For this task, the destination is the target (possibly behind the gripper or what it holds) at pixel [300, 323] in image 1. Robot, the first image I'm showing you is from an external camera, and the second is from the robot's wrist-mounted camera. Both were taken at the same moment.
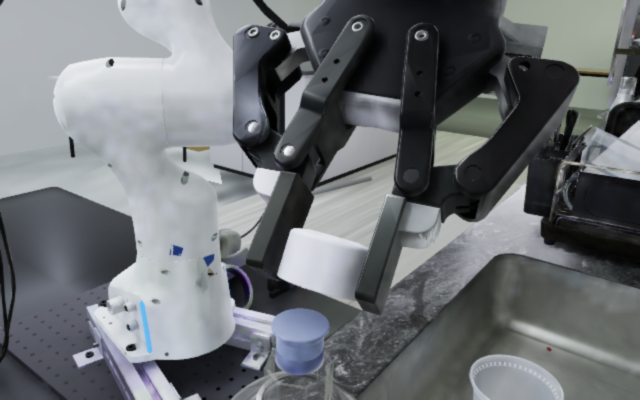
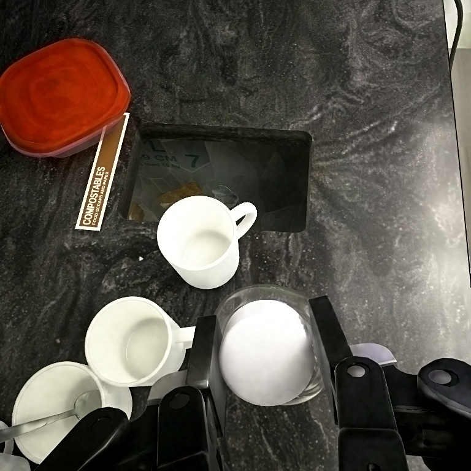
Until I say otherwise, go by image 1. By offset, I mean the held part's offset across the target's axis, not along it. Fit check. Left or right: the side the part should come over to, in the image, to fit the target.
Left
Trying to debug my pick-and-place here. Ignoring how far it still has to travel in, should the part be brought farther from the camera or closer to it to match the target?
Closer
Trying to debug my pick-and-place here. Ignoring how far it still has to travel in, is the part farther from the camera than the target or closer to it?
Farther
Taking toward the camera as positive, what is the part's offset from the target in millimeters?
-5.2 mm
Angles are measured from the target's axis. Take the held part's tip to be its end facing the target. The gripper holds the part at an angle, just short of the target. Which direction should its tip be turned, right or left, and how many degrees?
Right, 15 degrees
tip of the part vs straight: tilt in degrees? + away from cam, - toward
-23°
